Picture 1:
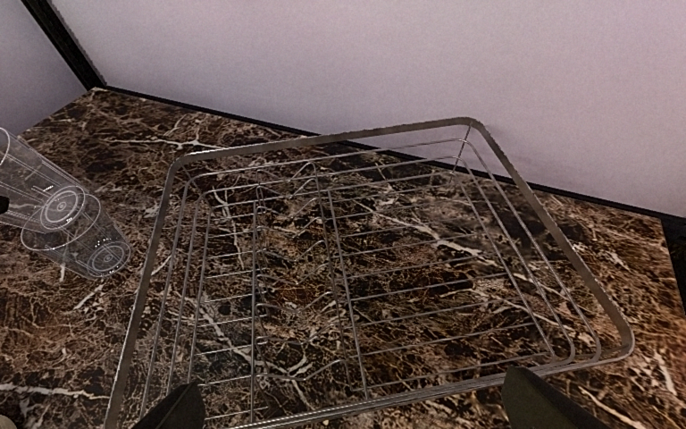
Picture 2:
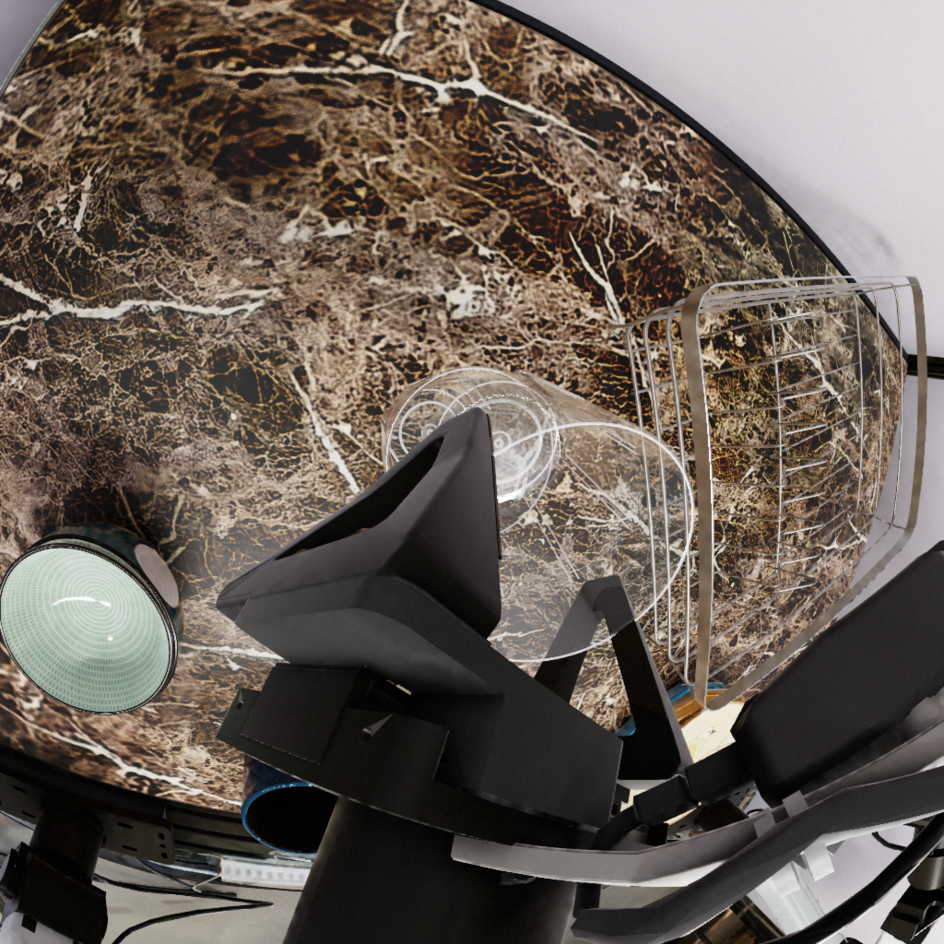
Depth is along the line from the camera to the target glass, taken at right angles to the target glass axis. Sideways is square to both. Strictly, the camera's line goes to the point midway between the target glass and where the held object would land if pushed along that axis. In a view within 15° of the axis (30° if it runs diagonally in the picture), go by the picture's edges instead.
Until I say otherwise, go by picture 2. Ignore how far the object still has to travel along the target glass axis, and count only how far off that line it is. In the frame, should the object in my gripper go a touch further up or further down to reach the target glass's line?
down
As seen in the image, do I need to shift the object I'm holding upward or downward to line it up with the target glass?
downward
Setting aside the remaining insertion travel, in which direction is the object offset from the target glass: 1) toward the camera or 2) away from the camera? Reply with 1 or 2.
2
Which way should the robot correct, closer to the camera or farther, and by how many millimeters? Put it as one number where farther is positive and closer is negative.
-1.4 mm
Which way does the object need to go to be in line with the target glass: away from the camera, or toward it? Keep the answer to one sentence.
It needs to go toward the camera.
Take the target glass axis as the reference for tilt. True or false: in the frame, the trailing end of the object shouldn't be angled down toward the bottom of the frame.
True
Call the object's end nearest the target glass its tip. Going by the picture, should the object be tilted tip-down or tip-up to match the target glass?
tip-down
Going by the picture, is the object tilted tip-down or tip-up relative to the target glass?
tip-up
